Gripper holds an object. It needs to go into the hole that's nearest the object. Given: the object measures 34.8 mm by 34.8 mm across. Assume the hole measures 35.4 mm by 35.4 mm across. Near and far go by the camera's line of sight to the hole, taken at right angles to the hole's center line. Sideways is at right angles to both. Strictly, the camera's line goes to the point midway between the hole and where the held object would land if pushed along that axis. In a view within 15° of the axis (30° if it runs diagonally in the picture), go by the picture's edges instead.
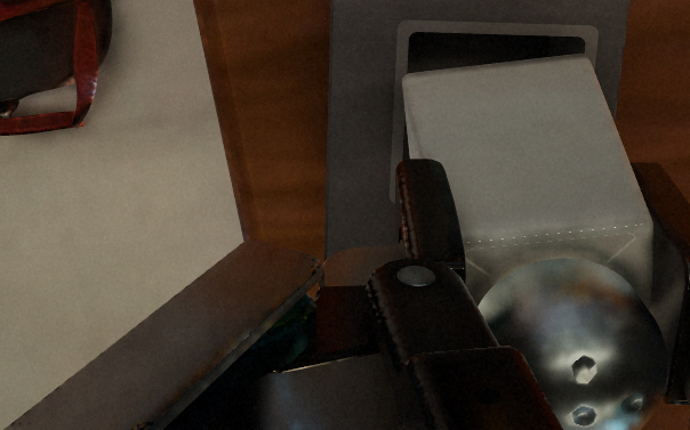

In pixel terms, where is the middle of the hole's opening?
(490, 118)
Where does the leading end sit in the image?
(499, 144)
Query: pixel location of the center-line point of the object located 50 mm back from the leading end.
(543, 287)
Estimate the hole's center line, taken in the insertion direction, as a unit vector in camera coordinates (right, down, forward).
[0.05, -0.34, 0.94]
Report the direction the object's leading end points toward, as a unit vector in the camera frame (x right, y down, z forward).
[0.03, -0.44, 0.90]
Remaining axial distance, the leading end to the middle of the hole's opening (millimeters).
14.7 mm
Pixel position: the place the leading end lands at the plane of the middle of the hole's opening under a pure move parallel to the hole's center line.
(490, 121)
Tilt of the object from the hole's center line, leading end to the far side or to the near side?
near side
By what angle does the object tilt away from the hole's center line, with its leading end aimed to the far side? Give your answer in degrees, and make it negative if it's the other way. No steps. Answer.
-6
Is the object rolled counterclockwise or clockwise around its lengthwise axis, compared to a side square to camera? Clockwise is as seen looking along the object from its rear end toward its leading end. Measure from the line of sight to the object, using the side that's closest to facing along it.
clockwise
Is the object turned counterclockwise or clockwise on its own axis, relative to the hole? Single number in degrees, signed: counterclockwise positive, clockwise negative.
9
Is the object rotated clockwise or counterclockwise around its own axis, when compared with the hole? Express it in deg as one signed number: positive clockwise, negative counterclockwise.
-9
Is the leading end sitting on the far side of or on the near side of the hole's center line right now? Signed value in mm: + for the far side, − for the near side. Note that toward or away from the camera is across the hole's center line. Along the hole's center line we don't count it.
0.7
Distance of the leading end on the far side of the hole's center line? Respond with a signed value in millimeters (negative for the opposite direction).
0.7
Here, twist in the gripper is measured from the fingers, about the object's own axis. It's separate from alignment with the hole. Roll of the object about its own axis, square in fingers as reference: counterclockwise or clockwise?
counterclockwise
